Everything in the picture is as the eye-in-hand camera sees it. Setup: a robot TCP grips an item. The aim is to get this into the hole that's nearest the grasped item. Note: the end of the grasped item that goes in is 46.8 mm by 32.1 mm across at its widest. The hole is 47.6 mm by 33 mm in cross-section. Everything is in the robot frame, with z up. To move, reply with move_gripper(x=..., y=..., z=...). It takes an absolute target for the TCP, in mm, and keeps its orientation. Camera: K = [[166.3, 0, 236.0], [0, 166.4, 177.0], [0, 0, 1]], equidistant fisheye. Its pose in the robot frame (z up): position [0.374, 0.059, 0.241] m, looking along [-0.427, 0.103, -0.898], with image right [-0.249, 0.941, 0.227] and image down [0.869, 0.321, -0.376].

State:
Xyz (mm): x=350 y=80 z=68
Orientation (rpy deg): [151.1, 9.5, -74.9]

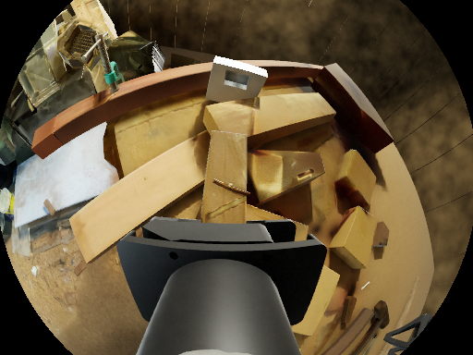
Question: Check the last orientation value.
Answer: [151.1, 9.5, -74.9]
